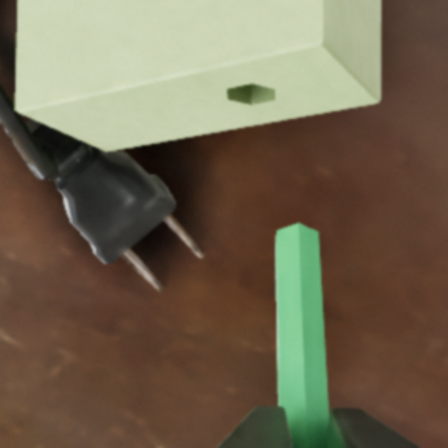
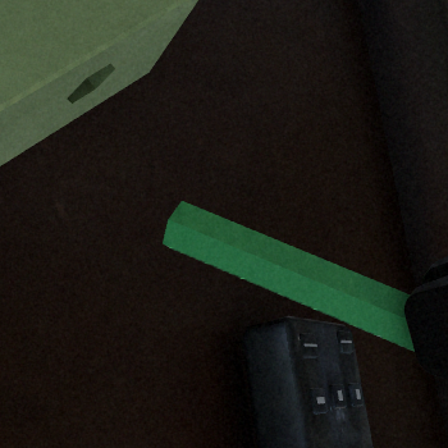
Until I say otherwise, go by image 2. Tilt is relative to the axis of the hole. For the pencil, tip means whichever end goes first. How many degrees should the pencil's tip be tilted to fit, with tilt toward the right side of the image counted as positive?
25.7°
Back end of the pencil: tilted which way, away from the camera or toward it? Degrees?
Toward the camera, 17.4°
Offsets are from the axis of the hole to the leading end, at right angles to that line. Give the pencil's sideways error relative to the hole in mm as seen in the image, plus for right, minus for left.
-3.7 mm
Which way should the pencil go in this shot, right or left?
It should go right.
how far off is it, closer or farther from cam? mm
farther, 11.5 mm
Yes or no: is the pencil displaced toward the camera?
No
